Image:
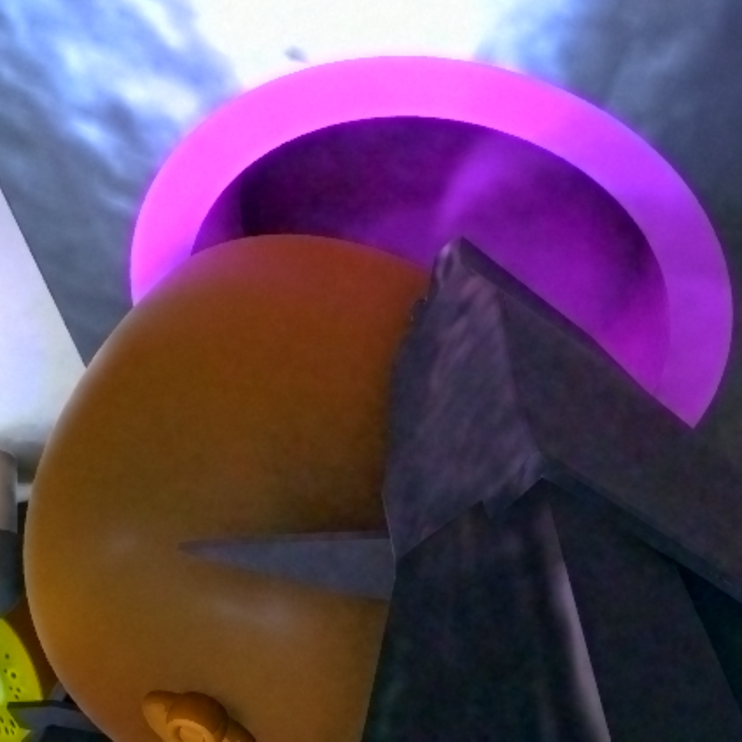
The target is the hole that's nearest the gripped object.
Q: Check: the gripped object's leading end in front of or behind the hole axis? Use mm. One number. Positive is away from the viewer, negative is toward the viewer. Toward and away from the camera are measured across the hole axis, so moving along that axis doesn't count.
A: 9

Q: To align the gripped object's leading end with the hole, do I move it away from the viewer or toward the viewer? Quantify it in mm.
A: 9 mm toward

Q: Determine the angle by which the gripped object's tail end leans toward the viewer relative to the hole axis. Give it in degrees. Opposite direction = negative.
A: 1

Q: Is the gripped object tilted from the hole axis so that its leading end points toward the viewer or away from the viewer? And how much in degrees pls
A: 1 degree away

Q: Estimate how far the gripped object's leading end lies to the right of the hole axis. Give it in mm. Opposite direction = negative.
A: -7
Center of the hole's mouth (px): [423, 330]
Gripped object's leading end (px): [339, 420]
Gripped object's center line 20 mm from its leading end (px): [265, 583]
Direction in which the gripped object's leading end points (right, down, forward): [0.22, -0.43, 0.88]
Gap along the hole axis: 6 mm
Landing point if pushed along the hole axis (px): [348, 382]
